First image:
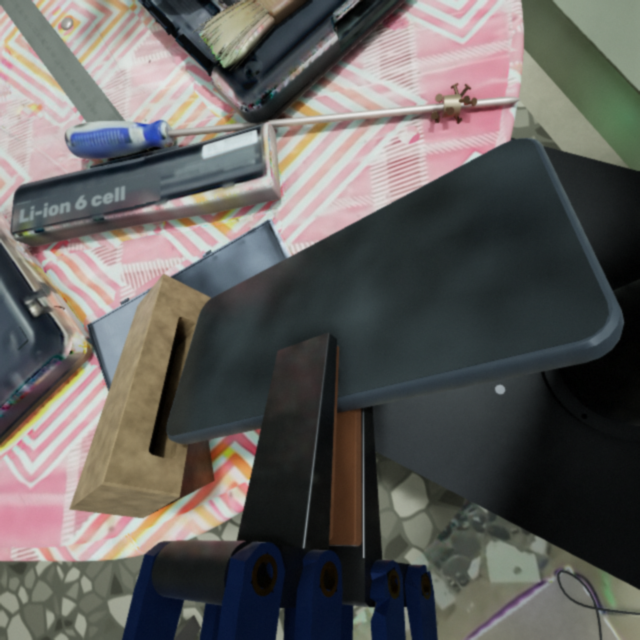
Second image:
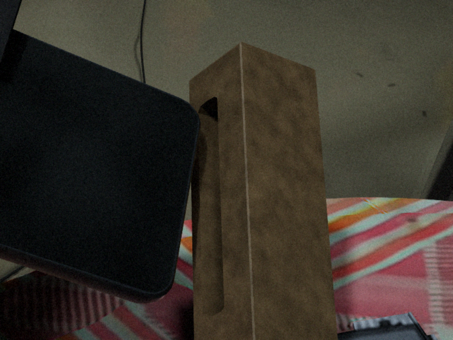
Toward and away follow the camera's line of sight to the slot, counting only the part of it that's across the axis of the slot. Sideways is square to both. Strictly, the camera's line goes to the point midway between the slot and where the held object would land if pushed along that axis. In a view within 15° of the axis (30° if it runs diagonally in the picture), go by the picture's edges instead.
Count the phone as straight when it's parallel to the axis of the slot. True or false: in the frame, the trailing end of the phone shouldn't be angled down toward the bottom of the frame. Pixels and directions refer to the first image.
True
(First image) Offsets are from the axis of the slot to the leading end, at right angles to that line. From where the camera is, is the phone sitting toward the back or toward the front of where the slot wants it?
back
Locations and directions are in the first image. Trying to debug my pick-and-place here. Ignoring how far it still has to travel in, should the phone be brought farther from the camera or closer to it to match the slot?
Closer
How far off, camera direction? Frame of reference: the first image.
2.8 mm too far from the camera.
